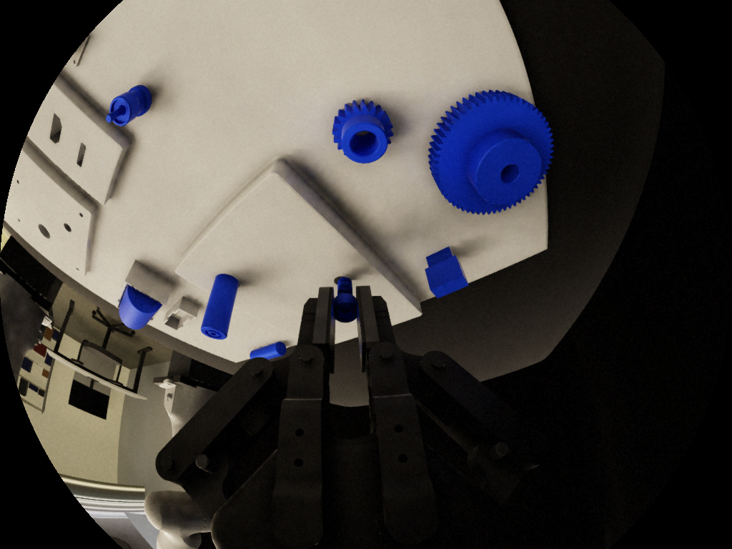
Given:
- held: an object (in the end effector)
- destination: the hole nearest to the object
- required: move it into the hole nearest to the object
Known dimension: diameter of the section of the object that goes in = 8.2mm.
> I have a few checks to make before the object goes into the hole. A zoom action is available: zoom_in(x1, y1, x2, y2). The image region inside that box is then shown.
zoom_in(290, 240, 390, 340)
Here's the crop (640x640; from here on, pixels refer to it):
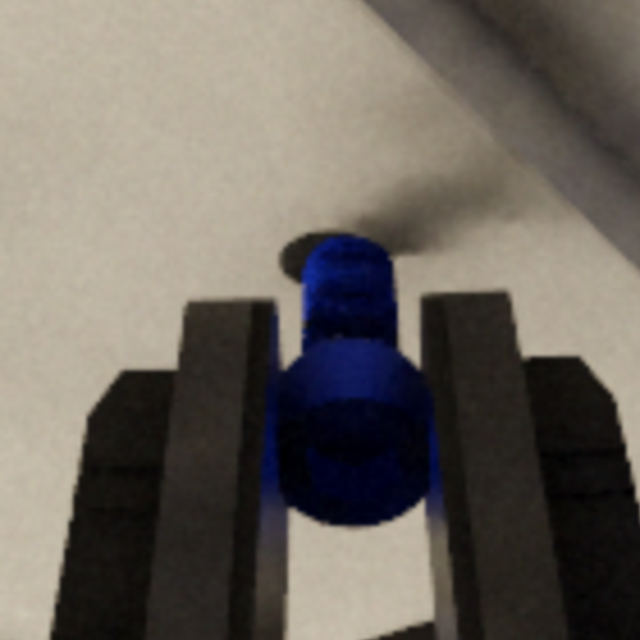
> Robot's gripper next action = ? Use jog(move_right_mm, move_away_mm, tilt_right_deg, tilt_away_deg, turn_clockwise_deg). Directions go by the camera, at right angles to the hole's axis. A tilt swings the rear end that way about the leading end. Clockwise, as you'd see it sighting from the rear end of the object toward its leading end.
jog(-1.8, 3.3, 0, 23, 0)
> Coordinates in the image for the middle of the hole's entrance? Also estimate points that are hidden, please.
x=329, y=261
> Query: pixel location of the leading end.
x=349, y=271
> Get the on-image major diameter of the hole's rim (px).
97
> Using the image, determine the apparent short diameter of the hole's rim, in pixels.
57
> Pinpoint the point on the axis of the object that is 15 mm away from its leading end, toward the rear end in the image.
x=351, y=365
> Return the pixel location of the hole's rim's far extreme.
x=330, y=289
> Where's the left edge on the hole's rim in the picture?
x=280, y=262
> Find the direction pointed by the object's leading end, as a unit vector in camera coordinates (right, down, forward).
[-0.08, -0.49, 0.87]
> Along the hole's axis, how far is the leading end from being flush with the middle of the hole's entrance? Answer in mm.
4 mm
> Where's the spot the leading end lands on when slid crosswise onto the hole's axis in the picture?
x=329, y=293
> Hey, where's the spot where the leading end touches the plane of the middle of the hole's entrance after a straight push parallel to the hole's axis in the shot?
x=348, y=239
